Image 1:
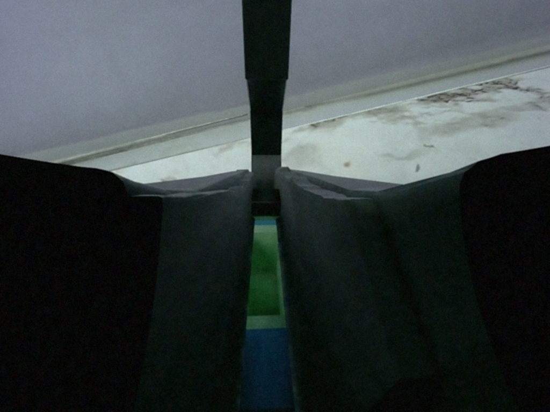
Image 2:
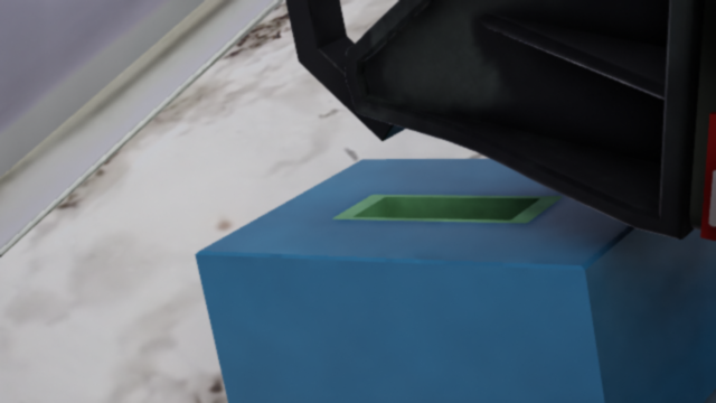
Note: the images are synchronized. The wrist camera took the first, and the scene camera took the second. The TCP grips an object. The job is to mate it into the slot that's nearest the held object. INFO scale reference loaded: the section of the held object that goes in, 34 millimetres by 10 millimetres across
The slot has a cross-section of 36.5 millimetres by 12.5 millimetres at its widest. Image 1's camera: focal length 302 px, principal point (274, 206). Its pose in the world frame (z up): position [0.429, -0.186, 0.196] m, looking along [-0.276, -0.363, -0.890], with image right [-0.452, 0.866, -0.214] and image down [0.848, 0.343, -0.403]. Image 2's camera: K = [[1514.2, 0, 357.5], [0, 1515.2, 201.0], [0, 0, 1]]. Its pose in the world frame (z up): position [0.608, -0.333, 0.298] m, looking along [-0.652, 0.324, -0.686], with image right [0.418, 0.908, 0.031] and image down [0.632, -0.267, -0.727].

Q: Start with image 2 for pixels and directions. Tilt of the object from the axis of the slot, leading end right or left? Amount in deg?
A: 1° right

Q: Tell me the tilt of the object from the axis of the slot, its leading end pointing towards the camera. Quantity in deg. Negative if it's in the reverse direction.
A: -1

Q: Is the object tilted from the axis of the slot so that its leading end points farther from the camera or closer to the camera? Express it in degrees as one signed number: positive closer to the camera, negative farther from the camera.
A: -1

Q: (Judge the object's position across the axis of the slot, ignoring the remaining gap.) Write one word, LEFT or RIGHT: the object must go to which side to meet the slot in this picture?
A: RIGHT

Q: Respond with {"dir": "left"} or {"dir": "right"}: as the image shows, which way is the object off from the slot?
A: {"dir": "left"}

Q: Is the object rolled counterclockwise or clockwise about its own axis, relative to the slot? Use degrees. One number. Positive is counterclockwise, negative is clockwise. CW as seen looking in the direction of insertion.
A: -2

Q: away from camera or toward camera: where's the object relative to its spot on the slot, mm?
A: away from camera, 5.5 mm
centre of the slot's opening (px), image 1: (264, 268)
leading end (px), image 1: (266, 220)
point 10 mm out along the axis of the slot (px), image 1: (265, 249)
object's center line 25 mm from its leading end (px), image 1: (266, 156)
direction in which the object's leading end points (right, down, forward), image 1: [-0.02, 0.77, 0.64]
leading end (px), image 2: (395, 133)
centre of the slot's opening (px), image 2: (444, 208)
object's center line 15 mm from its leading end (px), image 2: (381, 60)
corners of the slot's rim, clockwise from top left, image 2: (352, 217), (385, 196), (540, 198), (510, 220)
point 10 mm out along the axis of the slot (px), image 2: (436, 159)
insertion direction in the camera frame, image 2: [0.18, 0.94, 0.27]
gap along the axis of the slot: 15.3 mm
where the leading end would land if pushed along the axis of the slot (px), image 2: (409, 206)
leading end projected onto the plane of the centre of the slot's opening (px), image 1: (265, 249)
